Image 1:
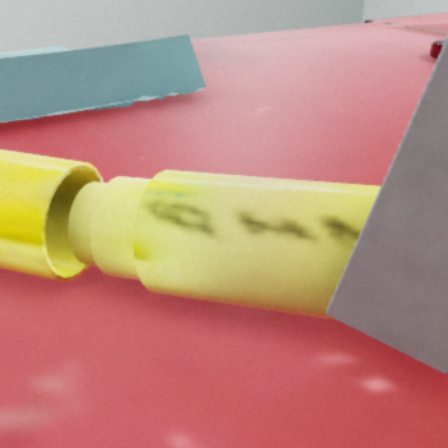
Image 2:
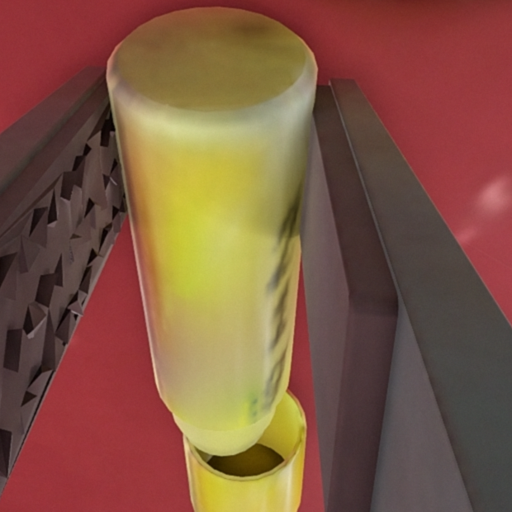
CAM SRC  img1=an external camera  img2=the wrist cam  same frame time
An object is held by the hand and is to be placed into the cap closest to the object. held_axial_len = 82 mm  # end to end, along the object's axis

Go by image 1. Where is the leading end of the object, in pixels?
[92, 223]

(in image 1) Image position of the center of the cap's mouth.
[76, 221]

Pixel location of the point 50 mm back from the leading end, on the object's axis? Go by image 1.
[330, 250]

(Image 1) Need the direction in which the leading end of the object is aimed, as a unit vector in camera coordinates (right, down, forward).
[-0.92, -0.10, 0.37]

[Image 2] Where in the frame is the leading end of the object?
[224, 413]

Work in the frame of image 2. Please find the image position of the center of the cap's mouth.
[244, 425]

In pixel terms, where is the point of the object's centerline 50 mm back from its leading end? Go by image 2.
[218, 243]

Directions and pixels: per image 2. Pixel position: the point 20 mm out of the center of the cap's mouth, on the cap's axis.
[243, 362]

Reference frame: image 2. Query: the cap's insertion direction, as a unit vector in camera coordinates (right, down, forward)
[-0.01, 0.77, 0.64]

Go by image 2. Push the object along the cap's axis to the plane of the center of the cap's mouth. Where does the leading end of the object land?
[224, 417]

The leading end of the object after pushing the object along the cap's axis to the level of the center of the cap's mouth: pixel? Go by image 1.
[87, 222]

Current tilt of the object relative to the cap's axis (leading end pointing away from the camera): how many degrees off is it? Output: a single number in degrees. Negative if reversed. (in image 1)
3.1

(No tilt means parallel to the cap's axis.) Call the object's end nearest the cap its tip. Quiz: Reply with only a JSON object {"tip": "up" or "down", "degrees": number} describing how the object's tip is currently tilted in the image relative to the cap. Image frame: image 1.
{"tip": "down", "degrees": 3.4}

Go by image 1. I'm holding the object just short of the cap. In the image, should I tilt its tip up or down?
Up

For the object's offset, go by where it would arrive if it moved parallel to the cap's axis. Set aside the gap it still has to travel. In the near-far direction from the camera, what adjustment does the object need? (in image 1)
Move it nearer the camera.

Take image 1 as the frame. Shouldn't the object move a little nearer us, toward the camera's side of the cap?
Yes

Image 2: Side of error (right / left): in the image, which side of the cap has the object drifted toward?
Left

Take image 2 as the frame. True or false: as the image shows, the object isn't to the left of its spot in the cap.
False
